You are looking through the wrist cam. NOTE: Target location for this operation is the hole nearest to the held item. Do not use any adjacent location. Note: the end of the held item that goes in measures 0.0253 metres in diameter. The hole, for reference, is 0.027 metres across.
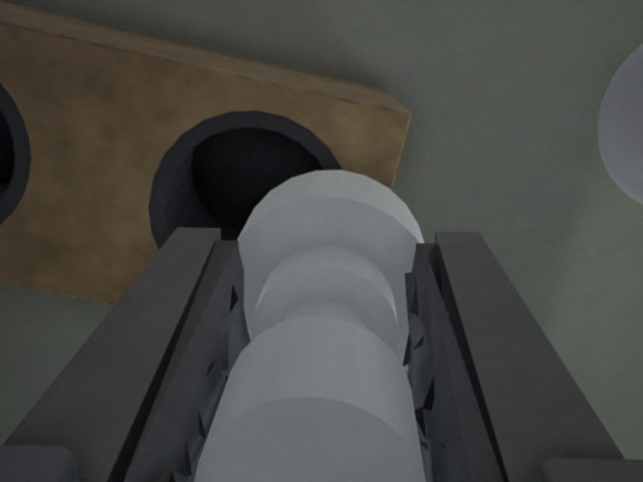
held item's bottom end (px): [331, 260]
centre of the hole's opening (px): [250, 213]
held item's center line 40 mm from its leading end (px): [312, 432]
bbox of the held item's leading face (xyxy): [239, 169, 424, 343]
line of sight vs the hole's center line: 17°
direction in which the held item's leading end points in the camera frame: [0.05, -0.32, 0.94]
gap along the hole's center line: 18 mm
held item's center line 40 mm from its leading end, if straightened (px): [357, 429]
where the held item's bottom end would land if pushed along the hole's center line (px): [325, 220]
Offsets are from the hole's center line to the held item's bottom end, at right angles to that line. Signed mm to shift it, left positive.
12 mm
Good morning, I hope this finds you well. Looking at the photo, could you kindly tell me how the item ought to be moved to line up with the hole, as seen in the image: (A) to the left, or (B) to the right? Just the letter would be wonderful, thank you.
A
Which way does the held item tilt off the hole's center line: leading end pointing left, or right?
right
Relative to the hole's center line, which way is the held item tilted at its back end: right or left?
left
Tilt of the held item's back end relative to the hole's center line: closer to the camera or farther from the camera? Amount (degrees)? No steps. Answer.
farther, 1°
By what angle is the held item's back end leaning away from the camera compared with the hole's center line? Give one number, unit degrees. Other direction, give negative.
1
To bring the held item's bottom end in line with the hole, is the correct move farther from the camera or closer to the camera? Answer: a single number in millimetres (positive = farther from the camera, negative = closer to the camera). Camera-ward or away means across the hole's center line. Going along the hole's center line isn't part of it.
-1
